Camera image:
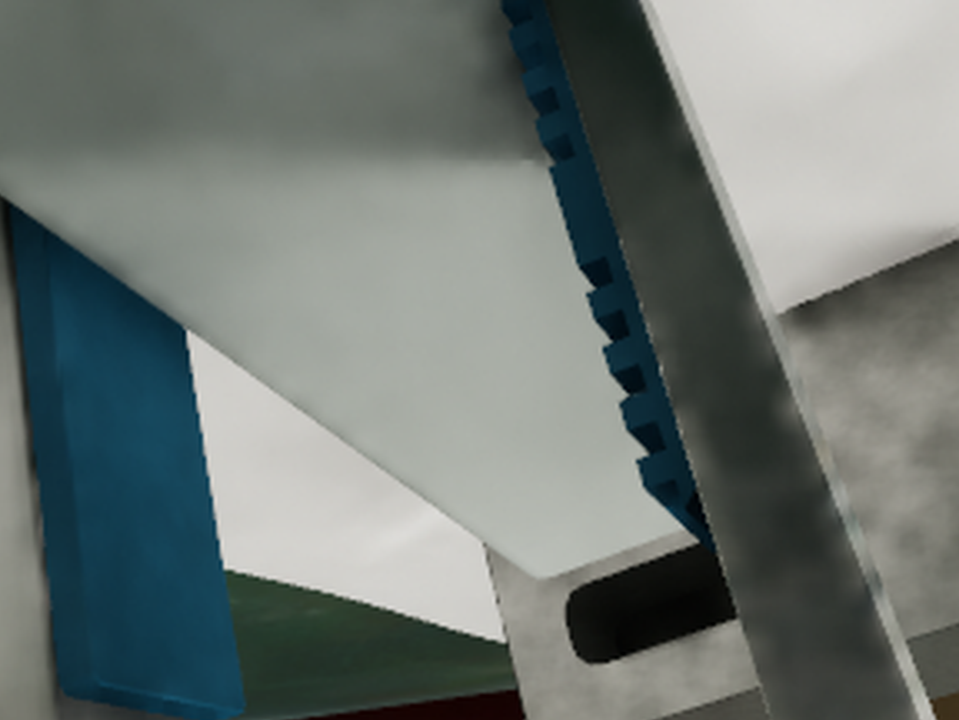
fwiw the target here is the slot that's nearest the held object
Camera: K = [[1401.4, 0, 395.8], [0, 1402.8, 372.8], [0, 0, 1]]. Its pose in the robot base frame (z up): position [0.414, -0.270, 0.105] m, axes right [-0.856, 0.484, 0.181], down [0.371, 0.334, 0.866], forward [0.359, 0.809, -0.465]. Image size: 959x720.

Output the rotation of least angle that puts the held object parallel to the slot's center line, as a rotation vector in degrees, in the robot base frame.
[-1, 0, 4]
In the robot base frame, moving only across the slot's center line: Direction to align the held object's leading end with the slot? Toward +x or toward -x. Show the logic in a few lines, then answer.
Move to the right ≈ -0.6 mm, along [-0.98, 0.00, 0.21]
Move toward the bottom of the picture ≈ 8.3 mm, along [0.21, 0.00, 0.98]
x: -0.6 × -0.98 + 8.3 × 0.21 = 2.3 mm
=> +x
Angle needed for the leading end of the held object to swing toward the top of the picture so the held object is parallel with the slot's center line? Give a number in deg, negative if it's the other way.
+2
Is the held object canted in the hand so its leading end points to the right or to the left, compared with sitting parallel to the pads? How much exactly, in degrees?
0 degrees
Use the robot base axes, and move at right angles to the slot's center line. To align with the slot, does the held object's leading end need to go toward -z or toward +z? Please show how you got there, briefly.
Move to the right ≈ -0.6 mm, along [-0.98, 0.00, 0.21]
Move toward the bottom of the picture ≈ 8.3 mm, along [0.21, 0.00, 0.98]
z: -0.6 × 0.21 + 8.3 × 0.98 = 8.0 mm
=> +z
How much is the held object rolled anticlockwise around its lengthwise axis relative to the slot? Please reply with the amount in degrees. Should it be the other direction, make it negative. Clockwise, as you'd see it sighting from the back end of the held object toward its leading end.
+1
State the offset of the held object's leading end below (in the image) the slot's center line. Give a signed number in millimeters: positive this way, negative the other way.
-8.3
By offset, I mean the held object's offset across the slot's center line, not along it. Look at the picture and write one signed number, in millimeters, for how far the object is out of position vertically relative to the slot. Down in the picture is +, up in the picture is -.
-8.3 mm
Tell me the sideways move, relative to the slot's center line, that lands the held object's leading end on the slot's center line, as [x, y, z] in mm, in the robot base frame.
[2.3, 0.0, 8.0]
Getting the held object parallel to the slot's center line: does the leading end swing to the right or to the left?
Right
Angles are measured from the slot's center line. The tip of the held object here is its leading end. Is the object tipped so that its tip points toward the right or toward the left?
Its tip points toward the left.
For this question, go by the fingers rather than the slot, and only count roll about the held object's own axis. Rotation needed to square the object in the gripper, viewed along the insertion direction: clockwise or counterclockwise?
Clockwise
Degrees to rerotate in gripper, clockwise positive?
+2°
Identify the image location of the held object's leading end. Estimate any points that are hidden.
(645, 499)
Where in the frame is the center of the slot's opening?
(692, 588)
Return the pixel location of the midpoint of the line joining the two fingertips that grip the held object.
(305, 101)
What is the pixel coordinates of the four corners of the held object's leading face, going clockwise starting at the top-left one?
(505, 511), (770, 409), (799, 486), (525, 586)
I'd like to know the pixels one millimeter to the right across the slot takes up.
6.4
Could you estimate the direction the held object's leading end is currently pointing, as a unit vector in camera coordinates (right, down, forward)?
[0.43, 0.37, 0.82]
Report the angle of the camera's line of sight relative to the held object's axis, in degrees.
24 degrees
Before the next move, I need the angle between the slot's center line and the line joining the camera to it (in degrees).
21 degrees
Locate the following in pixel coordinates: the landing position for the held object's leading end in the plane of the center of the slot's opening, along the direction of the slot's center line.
(692, 535)
